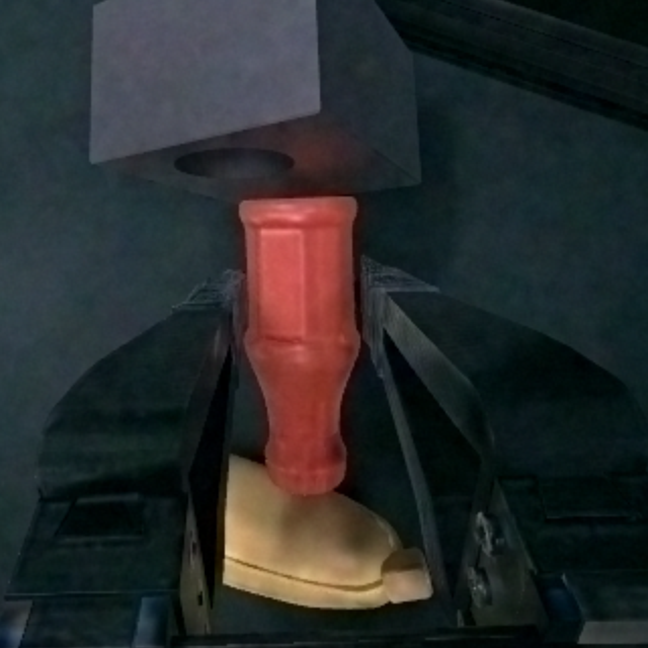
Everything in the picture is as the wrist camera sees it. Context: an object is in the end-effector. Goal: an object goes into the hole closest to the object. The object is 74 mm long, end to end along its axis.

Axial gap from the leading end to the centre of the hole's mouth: 9.5 mm
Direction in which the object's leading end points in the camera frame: [-0.04, -1.00, -0.05]
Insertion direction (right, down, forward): [-0.02, -0.99, 0.15]
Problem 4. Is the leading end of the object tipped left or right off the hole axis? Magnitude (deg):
1° left
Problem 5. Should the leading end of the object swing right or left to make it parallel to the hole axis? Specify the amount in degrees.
1° right
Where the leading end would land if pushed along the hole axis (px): (296, 162)
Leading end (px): (297, 198)
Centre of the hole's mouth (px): (234, 164)
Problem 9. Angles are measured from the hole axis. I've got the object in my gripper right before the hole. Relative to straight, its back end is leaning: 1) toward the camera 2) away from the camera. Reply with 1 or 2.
2
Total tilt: 12°
